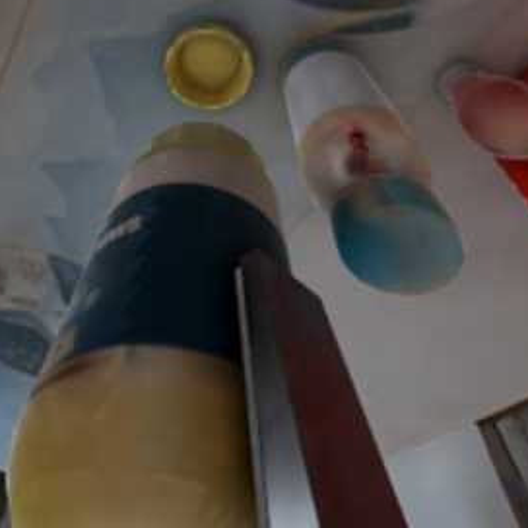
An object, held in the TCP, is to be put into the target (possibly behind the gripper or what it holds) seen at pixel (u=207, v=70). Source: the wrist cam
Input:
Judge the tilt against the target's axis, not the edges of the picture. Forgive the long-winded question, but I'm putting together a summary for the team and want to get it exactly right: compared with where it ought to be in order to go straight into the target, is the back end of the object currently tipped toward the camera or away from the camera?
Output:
Toward
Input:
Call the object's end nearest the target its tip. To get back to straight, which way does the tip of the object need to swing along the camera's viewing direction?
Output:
Toward the camera
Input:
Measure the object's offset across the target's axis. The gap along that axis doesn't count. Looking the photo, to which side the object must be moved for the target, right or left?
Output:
Left
